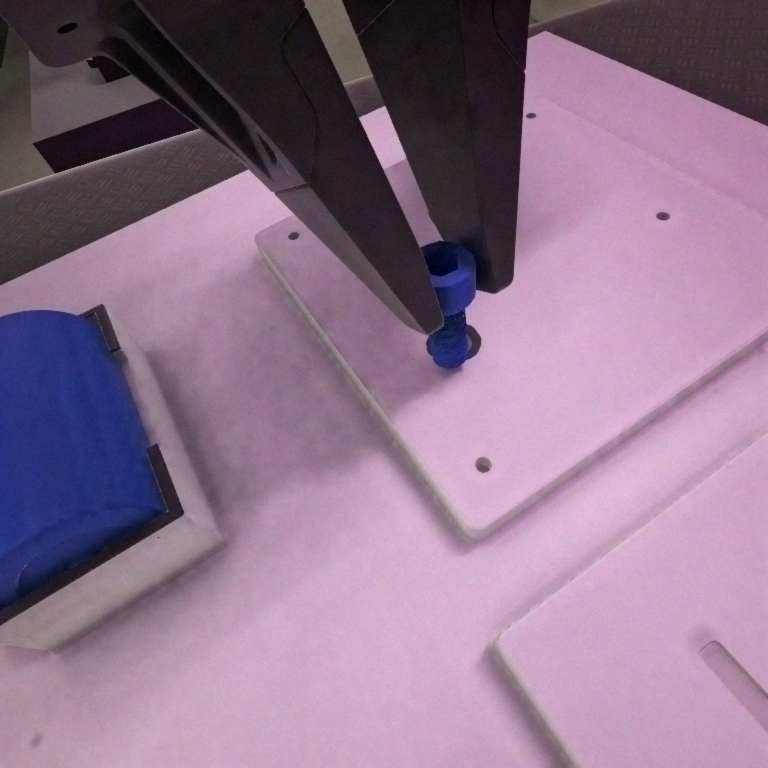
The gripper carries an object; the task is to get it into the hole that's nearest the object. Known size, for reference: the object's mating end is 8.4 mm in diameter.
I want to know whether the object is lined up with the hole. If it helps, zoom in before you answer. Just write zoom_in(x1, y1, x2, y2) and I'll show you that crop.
zoom_in(370, 240, 540, 410)
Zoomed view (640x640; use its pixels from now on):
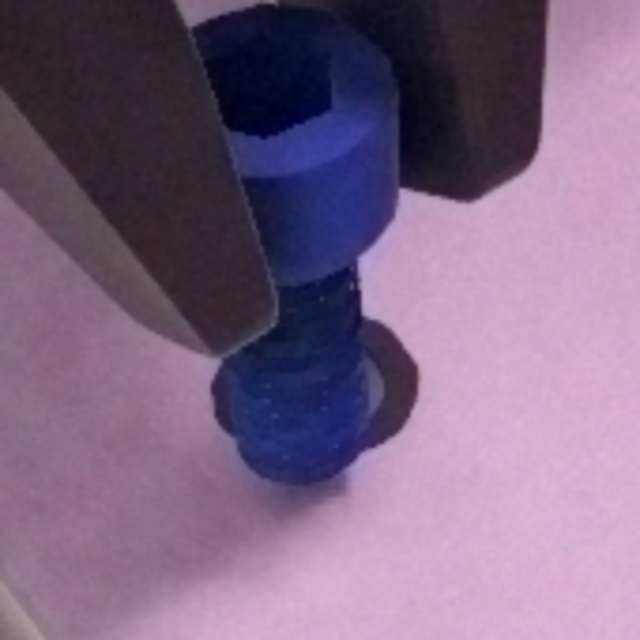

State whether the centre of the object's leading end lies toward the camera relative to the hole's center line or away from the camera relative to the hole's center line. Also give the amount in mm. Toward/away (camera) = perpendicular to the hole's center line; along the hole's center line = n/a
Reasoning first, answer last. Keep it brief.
Lower end at [303, 436], hole at [314, 383]
Gap along the axis ≈ 1.0 mm
Pushed straight in, it lands at [303, 446]
Its miss has a component of 62.2 px toward the camera
Scale that way ≈ 12.77 px/mm
Offset = 62.2 / 12.77 = 4.9 mm
Answer: 4.9 mm toward

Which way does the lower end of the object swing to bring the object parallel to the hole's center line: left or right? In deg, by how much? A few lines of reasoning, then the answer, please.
Lower end at [303, 436]
20 mm back along its center line: [283, 200]
If it were straight, that would be at [294, 213]
The difference has a component of 10.9 px left
At about 19.05 px/mm, that's 10.9 / 19.05 = 0.6 mm
Its upper end leans asin(0.6 / 20) = 2° that way, so its lower end points right
Answer: 2 degrees left

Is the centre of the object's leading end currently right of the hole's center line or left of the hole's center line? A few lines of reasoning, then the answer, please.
Lower end at [303, 436], hole at [314, 383]
Gap along the axis ≈ 1.0 mm
Pushed straight in, it lands at [303, 446]
Its miss has a component of 13.0 px left
Scale that way ≈ 16.07 px/mm
Offset = 13.0 / 16.07 = 0.8 mm
Answer: left

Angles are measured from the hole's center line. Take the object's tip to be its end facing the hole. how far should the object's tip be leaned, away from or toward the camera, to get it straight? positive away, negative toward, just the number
+3°

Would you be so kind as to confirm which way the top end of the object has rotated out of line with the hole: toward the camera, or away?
Away

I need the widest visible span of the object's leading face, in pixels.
136

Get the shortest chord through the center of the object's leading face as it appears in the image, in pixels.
105

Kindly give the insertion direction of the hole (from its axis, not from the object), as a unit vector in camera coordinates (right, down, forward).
[0.13, 0.54, 0.83]

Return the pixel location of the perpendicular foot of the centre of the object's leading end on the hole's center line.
[314, 373]
